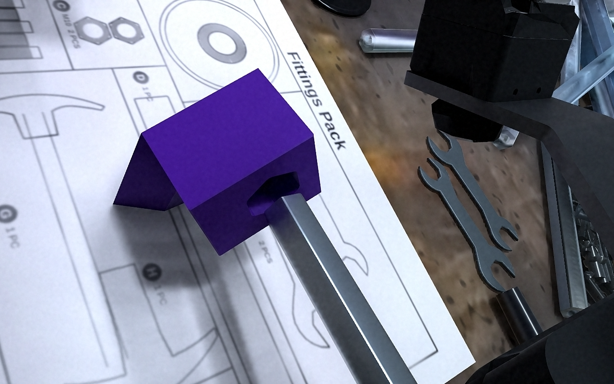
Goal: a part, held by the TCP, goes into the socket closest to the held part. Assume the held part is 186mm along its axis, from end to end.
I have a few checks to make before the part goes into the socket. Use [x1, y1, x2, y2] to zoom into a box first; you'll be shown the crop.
[220, 144, 460, 384]
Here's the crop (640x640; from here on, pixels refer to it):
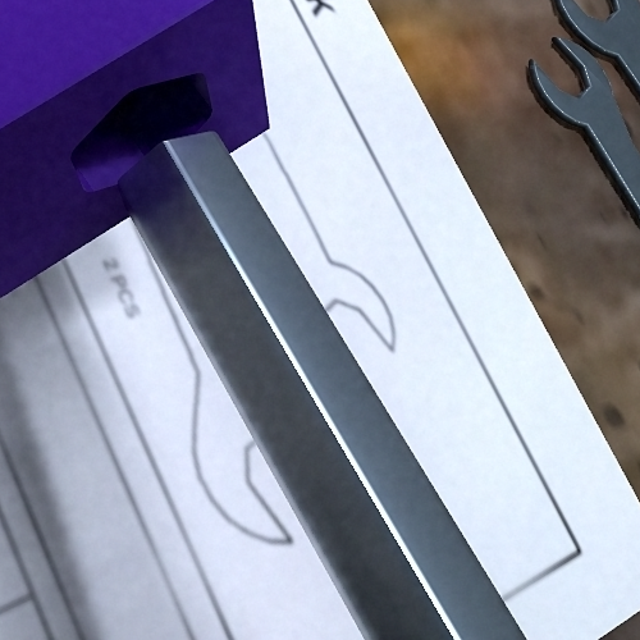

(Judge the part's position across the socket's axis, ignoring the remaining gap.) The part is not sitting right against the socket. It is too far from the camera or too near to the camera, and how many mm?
Too far from the camera, by 6.8 mm.

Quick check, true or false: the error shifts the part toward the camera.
False

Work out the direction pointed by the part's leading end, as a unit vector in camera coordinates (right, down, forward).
[-0.47, -0.76, 0.45]

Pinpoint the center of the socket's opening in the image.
(143, 133)

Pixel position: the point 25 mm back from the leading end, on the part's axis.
(251, 309)

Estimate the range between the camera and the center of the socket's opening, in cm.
19.2 cm

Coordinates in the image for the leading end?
(169, 168)

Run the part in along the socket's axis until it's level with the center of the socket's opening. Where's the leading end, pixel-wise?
(156, 151)

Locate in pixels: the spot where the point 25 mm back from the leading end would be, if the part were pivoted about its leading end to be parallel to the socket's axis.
(265, 300)

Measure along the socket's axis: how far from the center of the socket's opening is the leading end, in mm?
3.5 mm

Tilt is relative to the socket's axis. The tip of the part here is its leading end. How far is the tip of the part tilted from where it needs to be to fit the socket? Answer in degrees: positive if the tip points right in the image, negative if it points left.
+5°
